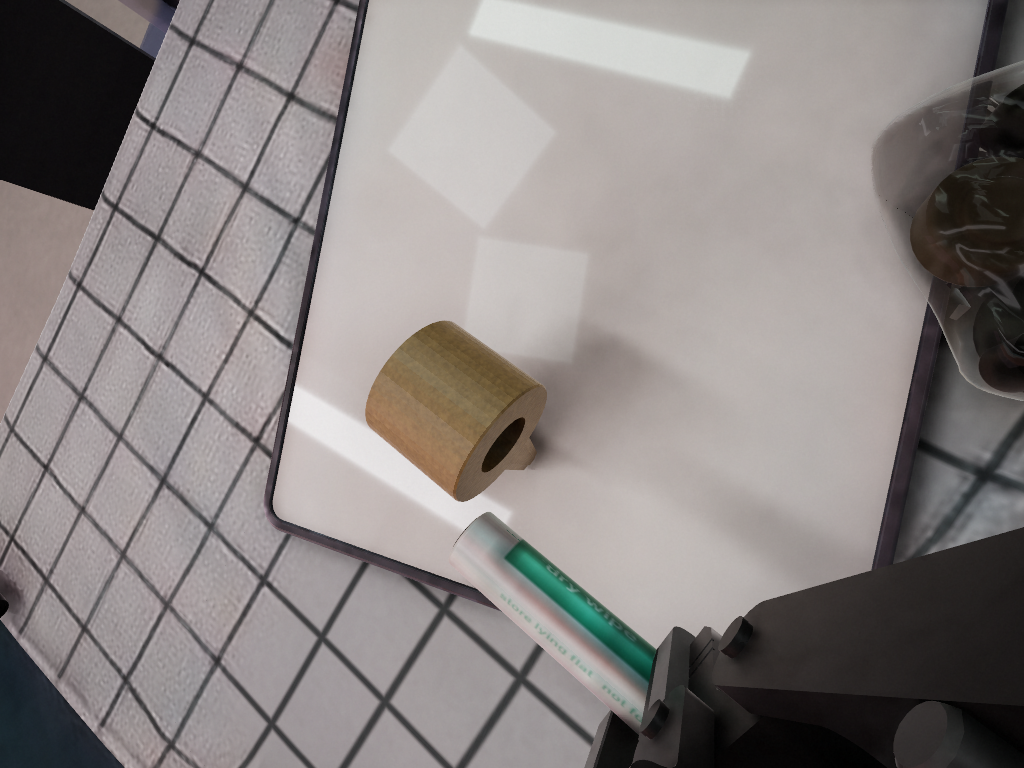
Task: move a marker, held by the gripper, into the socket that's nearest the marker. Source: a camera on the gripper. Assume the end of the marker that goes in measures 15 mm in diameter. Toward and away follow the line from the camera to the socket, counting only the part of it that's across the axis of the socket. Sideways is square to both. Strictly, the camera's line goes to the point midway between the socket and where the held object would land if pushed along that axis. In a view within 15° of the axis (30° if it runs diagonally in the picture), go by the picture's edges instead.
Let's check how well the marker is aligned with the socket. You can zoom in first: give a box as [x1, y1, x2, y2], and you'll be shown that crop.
[40, 228, 580, 768]
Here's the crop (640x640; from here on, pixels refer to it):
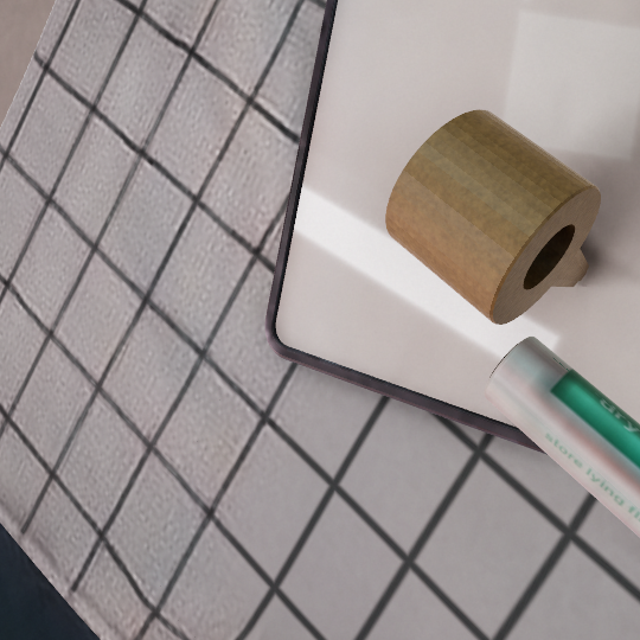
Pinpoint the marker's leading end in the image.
(506, 363)
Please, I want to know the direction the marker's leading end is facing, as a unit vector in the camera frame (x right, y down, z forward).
[-0.77, -0.56, 0.31]
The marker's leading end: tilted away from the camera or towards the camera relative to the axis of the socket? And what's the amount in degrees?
towards, 0.5°
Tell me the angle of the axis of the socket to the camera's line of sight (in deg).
74.7°
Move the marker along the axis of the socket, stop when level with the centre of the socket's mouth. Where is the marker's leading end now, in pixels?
(463, 326)
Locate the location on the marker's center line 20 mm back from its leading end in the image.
(585, 432)
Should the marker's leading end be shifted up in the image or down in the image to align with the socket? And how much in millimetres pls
up, 23 mm
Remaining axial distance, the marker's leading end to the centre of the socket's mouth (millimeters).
12 mm
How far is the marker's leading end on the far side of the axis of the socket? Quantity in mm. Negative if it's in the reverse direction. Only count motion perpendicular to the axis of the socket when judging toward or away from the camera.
-19
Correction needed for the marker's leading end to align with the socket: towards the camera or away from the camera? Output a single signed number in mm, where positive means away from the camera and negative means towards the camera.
19
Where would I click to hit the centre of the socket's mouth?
(549, 257)
